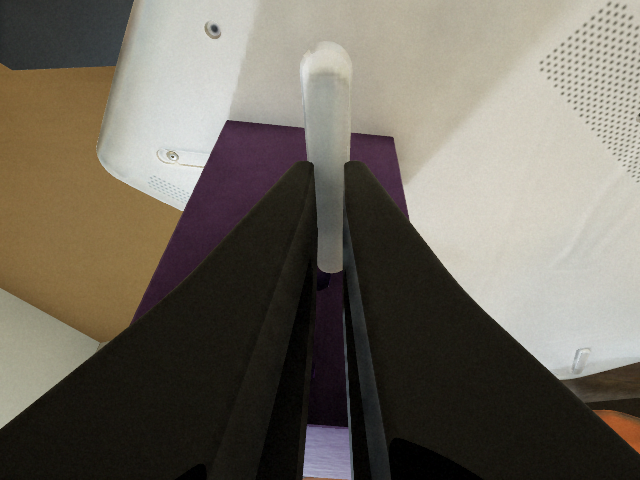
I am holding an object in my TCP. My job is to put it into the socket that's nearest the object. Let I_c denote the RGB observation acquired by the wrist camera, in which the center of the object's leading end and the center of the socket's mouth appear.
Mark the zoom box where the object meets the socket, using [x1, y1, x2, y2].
[260, 180, 430, 350]
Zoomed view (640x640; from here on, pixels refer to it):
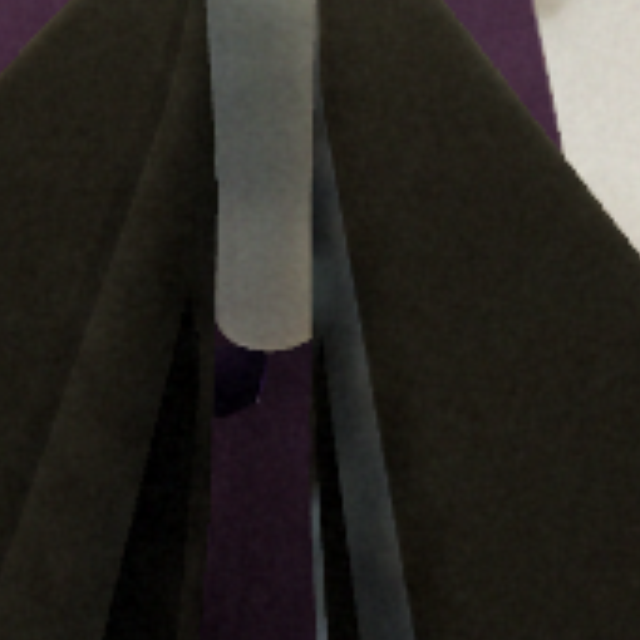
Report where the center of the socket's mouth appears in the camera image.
(188,377)
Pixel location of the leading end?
(268,347)
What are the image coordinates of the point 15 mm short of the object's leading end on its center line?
(264,179)
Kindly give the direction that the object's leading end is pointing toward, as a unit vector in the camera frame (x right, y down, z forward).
[0.04, 0.62, 0.78]
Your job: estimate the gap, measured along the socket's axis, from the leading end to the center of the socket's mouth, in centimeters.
0.38 cm
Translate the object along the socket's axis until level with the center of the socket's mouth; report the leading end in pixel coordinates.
(261,385)
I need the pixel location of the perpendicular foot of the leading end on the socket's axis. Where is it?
(192,338)
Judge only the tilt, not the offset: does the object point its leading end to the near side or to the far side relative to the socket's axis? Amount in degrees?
far side, 6°
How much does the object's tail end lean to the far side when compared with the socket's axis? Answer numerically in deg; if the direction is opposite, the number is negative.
-6
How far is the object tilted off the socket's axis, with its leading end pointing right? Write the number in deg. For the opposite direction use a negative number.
+7
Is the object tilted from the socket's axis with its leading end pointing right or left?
right
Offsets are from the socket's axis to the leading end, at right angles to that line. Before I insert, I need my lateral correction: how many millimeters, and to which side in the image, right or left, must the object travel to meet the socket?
4.5 mm, left
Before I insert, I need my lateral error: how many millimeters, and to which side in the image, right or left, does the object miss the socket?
4.5 mm, right
